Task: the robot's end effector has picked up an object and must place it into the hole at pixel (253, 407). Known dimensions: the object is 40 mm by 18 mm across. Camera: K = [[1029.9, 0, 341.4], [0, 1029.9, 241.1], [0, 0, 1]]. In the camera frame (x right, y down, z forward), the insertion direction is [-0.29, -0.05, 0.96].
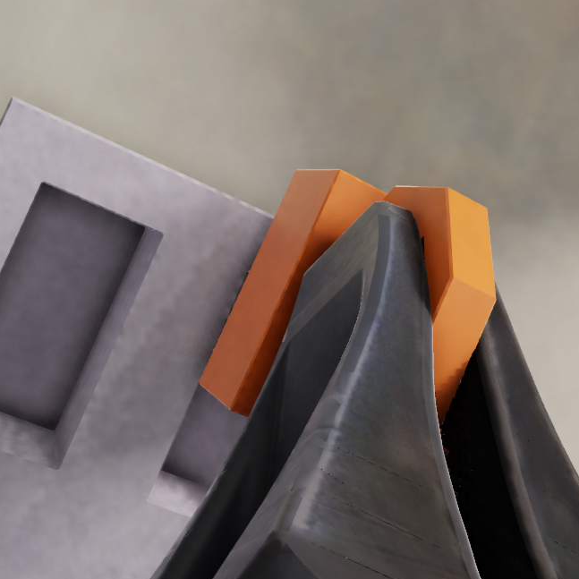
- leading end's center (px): (292, 295)
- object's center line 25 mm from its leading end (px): (344, 314)
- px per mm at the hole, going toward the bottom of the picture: 5.5
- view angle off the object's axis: 19 degrees
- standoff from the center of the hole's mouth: 0.0078 m
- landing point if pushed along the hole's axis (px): (282, 291)
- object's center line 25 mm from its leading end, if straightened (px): (333, 312)
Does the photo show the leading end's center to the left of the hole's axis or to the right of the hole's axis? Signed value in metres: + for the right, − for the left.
0.0053
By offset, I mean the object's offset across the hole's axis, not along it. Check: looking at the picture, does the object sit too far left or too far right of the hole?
Too far right
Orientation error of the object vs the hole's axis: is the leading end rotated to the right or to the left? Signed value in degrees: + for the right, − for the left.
-4
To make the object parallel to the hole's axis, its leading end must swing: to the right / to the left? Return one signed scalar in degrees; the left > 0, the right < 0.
-4
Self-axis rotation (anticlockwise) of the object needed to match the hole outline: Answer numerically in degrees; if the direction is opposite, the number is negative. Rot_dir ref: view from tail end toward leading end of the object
1
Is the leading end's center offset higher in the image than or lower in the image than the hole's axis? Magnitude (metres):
0.0207 m higher
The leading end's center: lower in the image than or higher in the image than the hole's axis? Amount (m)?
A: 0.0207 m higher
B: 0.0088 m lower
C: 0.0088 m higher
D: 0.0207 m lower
A
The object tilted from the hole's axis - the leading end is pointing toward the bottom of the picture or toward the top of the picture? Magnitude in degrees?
1 degree up
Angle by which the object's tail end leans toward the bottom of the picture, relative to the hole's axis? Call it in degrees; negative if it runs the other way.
1
